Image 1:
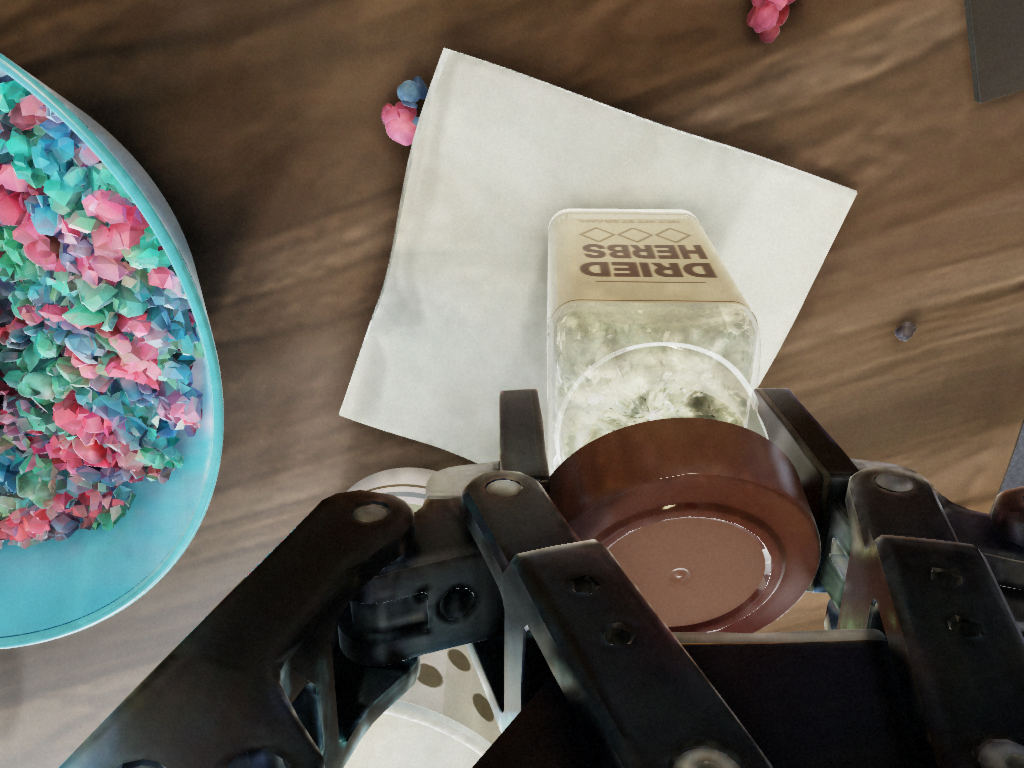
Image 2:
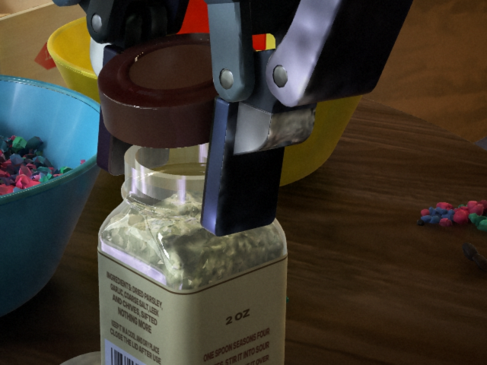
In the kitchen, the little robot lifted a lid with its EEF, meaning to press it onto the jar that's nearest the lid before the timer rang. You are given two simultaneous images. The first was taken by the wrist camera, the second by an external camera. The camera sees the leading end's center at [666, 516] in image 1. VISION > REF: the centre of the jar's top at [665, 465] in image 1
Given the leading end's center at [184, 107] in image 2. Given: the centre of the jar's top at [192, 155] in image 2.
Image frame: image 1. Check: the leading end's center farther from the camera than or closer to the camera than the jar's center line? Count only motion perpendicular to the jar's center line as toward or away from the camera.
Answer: Farther

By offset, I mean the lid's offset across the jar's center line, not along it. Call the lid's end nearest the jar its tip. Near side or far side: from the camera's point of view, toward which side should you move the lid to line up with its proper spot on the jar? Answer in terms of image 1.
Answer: Near side

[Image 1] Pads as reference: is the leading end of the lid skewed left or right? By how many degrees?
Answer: Right, 1 degree

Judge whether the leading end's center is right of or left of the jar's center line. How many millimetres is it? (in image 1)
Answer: Left, 1.8 mm

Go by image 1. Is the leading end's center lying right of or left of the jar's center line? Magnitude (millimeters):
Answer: Left, 1.8 mm

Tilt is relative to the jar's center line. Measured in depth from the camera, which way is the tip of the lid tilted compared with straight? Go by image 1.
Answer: Toward the camera

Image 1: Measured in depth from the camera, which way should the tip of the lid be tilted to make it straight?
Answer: Away from the camera

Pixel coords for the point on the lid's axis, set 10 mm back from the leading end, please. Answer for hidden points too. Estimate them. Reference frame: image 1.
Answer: [676, 563]

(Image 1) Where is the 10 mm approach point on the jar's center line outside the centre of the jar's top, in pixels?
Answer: [672, 495]

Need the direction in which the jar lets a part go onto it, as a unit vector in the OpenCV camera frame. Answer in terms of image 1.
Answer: [0.03, -0.44, 0.90]

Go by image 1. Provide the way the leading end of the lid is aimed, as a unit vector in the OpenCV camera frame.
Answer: [-0.02, -0.63, 0.78]

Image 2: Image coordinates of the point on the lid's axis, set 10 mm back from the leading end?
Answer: [179, 75]

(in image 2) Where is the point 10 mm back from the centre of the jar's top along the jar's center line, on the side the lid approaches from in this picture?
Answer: [192, 121]

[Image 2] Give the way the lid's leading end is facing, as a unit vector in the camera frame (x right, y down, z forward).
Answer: [0.12, 0.84, 0.52]

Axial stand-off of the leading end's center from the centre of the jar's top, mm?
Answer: 13.9 mm

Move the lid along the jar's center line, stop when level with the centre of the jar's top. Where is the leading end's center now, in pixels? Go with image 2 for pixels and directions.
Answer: [184, 155]

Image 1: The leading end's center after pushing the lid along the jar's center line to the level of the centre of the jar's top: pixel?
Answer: [656, 472]
